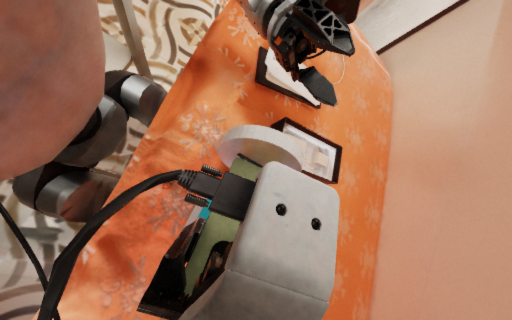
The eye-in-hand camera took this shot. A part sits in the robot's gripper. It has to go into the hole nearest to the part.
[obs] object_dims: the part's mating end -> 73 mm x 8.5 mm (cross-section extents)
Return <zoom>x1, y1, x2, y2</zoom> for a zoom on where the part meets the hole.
<zoom>190, 110, 290, 210</zoom>
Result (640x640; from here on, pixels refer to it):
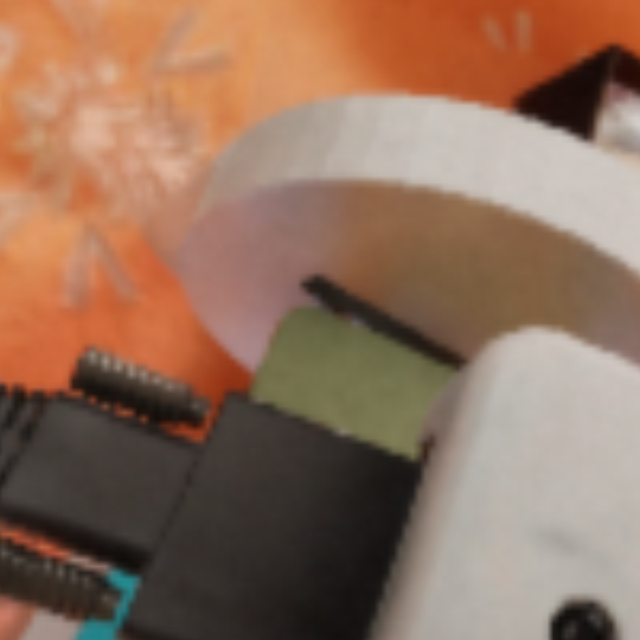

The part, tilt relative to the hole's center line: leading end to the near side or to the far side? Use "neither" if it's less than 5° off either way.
far side

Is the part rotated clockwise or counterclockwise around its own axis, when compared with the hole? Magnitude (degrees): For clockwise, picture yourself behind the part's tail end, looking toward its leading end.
counterclockwise, 14.9°

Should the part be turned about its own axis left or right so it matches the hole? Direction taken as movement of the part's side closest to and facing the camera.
right

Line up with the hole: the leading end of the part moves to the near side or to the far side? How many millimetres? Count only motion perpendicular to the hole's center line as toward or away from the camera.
Can't tell exactly from this view: somewhere between 8.0 mm to the near side and 6.0 mm to the far side. I'd look again from closer, or from another side.

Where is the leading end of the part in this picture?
(432,367)

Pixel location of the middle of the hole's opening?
(436,354)

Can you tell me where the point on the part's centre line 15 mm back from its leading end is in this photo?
(416,418)

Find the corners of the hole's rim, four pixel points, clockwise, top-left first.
(296,285), (315,272), (565,416), (541,424)

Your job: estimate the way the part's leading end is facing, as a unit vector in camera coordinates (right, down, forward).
[0.24, -0.73, 0.65]

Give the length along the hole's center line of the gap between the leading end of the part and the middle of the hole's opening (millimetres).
5.7 mm

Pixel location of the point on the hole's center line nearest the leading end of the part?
(430,374)

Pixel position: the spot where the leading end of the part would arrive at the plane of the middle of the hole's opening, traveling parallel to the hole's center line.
(438,346)
